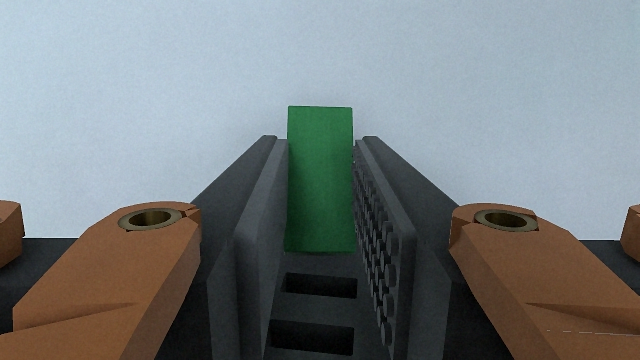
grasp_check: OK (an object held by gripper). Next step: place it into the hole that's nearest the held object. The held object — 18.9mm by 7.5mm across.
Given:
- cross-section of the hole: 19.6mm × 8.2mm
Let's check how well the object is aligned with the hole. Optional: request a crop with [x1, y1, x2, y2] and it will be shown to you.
[160, 90, 430, 360]
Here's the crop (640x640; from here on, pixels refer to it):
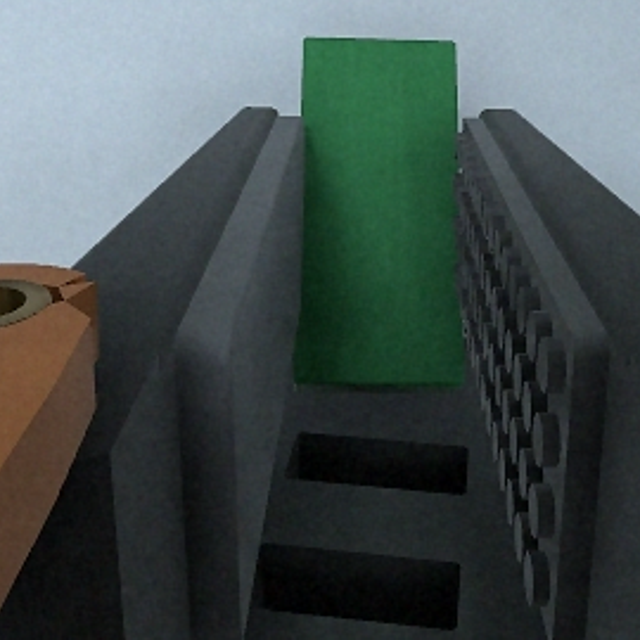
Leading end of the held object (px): (377, 389)
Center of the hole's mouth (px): (378, 462)
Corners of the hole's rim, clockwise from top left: (298, 431), (469, 447), (465, 495), (282, 478)
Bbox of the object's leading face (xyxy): [292, 384, 465, 394]
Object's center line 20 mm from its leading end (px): (378, 220)
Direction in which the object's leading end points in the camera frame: [0.00, 0.95, -0.30]
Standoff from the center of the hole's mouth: 5.5 mm
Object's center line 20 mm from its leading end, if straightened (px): (379, 229)
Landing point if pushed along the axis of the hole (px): (377, 428)
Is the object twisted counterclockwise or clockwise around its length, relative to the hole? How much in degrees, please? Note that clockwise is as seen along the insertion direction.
10 degrees counterclockwise
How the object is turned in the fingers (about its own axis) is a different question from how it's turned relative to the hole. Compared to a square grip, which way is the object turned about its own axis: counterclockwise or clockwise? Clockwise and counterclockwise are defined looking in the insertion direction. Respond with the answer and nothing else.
Counterclockwise
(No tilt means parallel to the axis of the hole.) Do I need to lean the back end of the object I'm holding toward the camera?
Yes.
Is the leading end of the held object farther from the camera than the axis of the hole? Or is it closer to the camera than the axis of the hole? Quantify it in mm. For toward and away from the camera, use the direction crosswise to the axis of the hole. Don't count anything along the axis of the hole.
5.9 mm farther
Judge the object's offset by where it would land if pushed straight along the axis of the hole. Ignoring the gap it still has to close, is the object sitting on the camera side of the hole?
No
